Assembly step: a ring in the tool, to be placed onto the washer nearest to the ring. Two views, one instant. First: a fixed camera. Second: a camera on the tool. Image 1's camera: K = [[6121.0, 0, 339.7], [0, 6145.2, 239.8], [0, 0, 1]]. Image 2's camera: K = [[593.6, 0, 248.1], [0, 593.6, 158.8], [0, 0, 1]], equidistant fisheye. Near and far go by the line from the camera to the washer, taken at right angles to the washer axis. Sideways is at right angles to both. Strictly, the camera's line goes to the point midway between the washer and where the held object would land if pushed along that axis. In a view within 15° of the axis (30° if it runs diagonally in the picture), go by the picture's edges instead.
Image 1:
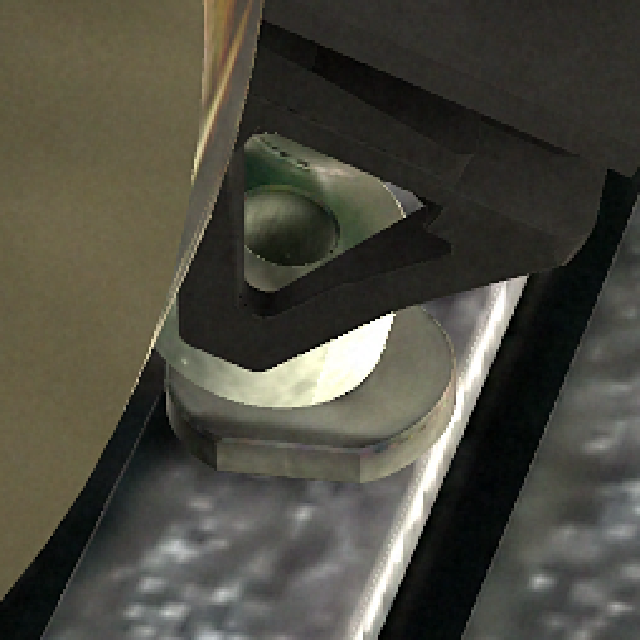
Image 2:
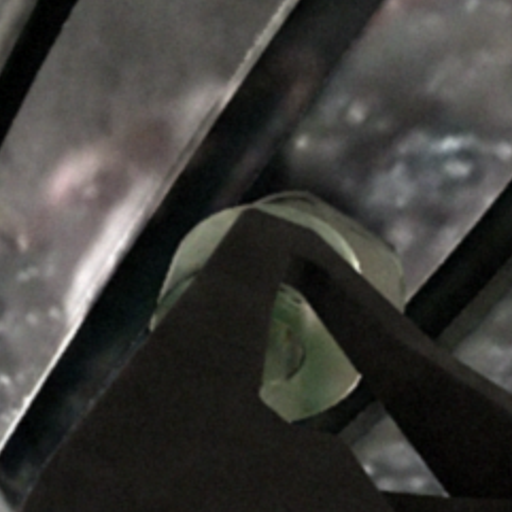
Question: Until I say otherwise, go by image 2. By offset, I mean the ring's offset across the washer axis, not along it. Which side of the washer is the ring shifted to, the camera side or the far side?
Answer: The camera side, 2 mm.
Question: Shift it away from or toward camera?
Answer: Away
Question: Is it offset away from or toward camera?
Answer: Toward
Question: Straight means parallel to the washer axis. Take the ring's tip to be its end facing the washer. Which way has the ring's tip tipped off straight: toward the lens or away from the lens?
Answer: Toward the lens, by 8°.
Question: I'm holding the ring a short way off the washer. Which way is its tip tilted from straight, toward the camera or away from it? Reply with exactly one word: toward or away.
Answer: toward
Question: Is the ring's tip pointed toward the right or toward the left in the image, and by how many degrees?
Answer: Toward the left, 14°
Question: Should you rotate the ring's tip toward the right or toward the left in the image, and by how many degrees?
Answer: Toward the right, 14°
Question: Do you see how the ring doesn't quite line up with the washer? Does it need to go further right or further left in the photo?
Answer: It needs to go further right.
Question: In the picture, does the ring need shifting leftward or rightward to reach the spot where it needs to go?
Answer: It needs shifting rightward.
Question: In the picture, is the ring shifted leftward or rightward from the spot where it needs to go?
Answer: It's shifted leftward.
